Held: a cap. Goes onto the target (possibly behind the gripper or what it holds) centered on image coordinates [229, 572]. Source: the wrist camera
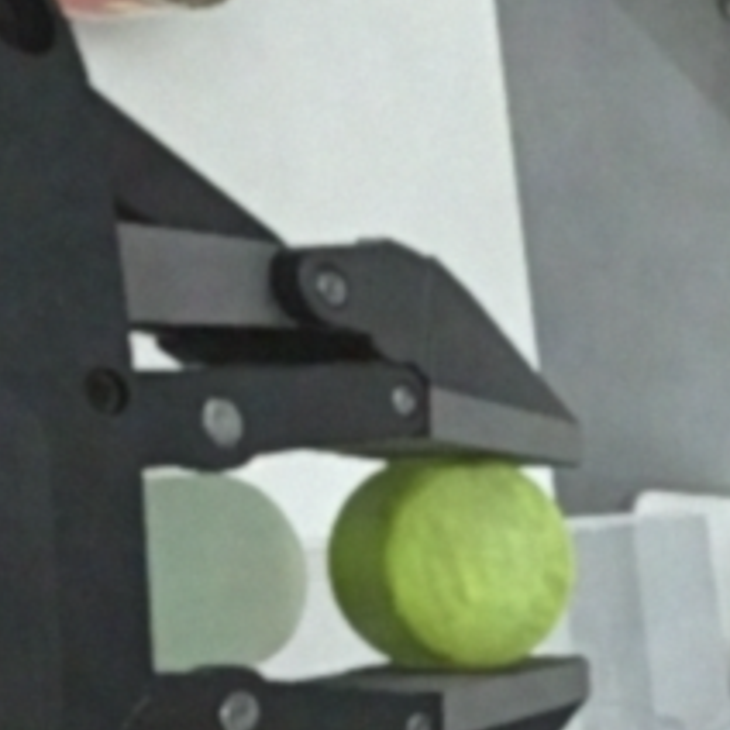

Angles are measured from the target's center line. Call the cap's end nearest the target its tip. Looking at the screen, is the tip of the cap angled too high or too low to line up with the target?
Too high
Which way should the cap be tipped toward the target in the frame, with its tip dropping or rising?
dropping
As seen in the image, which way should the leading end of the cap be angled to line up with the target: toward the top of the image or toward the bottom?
bottom
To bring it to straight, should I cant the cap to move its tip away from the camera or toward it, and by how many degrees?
Tip toward the camera, 22°
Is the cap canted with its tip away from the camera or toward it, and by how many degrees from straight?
Tip away from the camera, 22°
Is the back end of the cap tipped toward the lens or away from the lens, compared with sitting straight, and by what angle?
Toward the lens, 22°
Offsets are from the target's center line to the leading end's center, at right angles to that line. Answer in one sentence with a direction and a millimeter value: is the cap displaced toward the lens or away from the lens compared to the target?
It is displaced 15.5 mm away from the lens.
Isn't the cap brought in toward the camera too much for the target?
No
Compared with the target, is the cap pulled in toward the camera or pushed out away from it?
Pushed out
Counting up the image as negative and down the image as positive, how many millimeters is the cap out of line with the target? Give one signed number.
+1.1 mm
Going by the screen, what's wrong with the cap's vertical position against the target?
It's low
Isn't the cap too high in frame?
No
